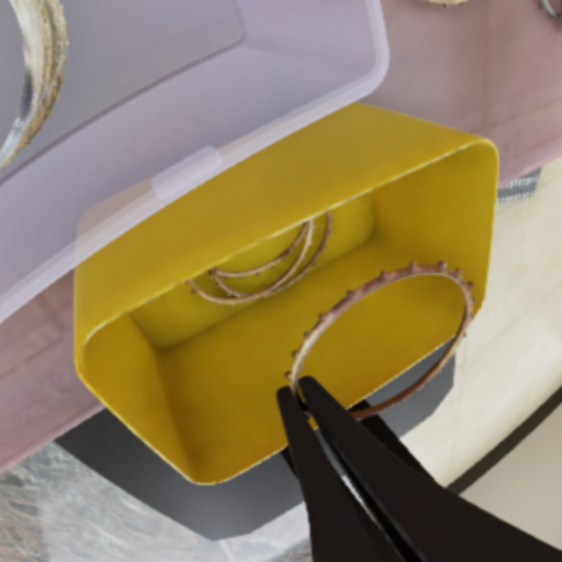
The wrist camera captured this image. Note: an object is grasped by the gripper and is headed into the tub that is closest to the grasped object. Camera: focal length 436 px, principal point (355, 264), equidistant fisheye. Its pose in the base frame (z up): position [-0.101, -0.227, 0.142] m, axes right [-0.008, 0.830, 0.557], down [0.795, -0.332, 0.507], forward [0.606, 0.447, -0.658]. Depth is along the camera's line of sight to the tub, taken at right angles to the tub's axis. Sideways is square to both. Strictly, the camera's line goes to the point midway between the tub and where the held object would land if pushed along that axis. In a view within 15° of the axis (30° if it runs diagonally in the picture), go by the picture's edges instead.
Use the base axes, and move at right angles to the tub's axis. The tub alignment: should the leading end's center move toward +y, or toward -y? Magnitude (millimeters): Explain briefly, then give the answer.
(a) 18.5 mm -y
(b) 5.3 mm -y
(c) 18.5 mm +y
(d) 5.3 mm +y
Move to the right ≈ -6.0 mm, along [-0.47, 0.88, 0.00]
Move further from the camera ≈ 0.0 mm, along [0.88, 0.47, 0.00]
y: -6.0 × 0.88 + 0.0 × 0.47 = -5.3 mm
Answer: b
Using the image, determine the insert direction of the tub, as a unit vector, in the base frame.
[0.00, 0.00, -1.00]
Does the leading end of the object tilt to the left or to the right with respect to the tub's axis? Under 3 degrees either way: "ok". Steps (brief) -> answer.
Leading end at (385, 349)
10 mm back along its center line: (405, 375)
If it were straight, that would be at (408, 373)
The difference has a component of 4.1 px to the left
At about 3.97 px/mm, that's 4.1 / 3.97 = 1.0 mm
Its back end leans asin(1.0 / 10) = 6° that way, so its leading end points to the right
Answer: Right
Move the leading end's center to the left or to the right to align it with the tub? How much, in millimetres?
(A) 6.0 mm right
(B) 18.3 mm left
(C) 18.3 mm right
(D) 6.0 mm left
D
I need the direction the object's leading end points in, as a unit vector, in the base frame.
[-0.02, 0.11, -0.99]
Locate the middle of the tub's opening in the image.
(338, 330)
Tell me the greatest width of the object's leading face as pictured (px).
217 px
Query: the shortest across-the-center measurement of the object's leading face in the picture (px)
119 px
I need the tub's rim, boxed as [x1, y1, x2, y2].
[60, 131, 498, 489]
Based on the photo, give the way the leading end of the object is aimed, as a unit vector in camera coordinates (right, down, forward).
[-0.46, -0.56, 0.69]
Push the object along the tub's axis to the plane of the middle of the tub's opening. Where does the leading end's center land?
(353, 316)
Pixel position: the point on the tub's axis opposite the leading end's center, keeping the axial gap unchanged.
(368, 364)
